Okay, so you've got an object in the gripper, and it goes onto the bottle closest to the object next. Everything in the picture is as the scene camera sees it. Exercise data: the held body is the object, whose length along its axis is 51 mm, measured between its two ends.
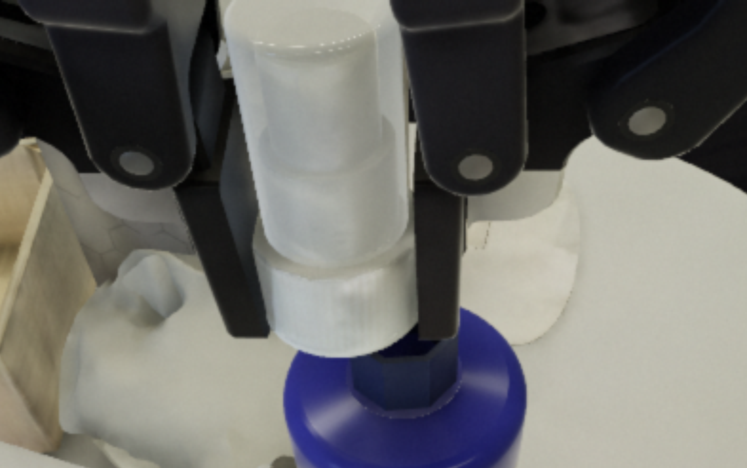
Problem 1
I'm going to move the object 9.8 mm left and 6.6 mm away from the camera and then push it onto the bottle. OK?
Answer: No. That move goes the wrong way. Shift the object 9.8 mm right and 6.6 mm away from the camera. Then guide it straight on.
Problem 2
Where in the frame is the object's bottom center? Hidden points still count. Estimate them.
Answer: (345,294)
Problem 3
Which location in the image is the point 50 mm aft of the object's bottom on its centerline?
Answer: (312,13)
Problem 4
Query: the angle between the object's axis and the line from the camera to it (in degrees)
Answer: 44°
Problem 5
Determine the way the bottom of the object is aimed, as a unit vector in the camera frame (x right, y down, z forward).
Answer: [0.03, 0.68, 0.73]
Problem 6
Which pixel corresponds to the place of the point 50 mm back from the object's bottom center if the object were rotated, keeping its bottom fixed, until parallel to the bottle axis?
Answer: (313,12)
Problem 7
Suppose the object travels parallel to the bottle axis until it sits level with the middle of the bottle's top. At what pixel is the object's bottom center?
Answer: (351,350)
